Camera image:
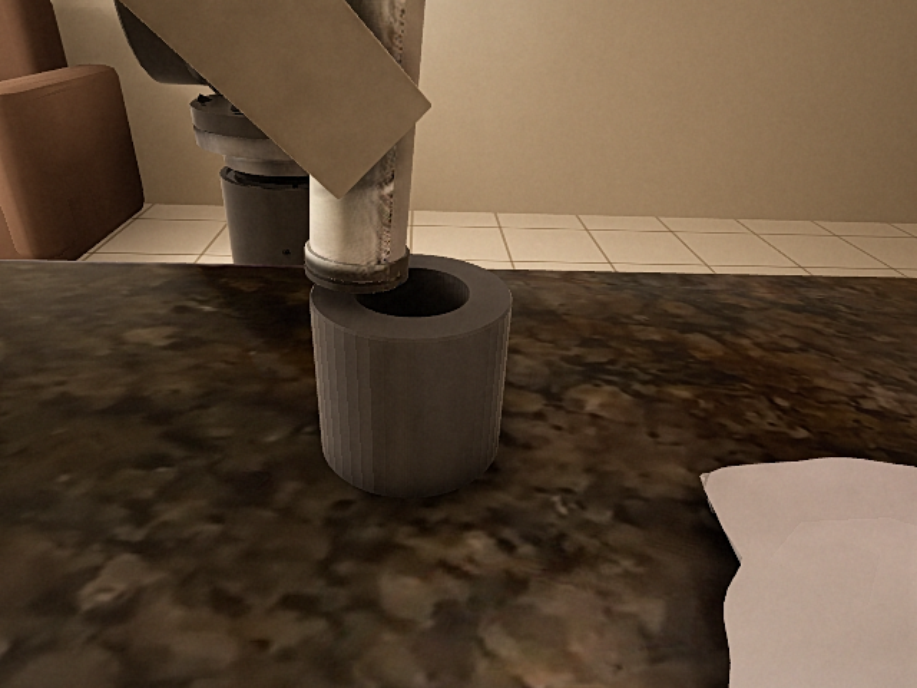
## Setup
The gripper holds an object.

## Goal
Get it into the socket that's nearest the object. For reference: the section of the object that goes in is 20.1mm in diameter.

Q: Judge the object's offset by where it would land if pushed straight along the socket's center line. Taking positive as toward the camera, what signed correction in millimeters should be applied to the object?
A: +2.7 mm
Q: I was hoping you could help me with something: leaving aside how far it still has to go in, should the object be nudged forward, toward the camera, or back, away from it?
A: forward
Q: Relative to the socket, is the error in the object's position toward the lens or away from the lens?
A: Away from the lens
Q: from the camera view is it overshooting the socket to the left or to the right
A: to the left
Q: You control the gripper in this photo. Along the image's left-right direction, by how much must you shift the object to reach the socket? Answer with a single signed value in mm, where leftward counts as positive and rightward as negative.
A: -10.7 mm
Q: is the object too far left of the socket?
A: yes
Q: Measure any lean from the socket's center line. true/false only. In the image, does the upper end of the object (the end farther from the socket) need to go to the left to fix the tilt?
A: true
